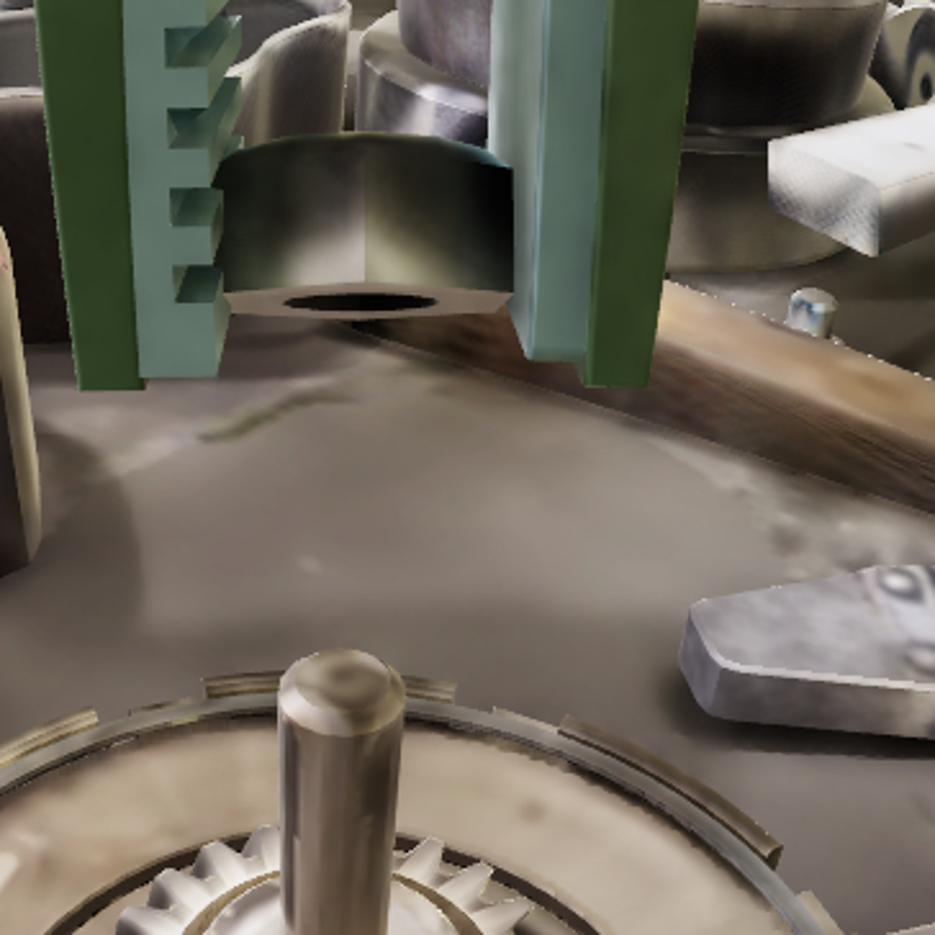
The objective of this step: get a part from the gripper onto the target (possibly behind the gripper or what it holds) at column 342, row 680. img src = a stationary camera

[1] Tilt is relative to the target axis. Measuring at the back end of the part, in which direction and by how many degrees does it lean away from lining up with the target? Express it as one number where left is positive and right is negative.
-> +3°

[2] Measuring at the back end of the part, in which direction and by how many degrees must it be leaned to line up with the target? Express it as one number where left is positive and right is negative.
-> -3°

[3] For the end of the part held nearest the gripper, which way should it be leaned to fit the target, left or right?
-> right

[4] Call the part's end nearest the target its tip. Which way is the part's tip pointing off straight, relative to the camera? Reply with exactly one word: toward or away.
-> toward
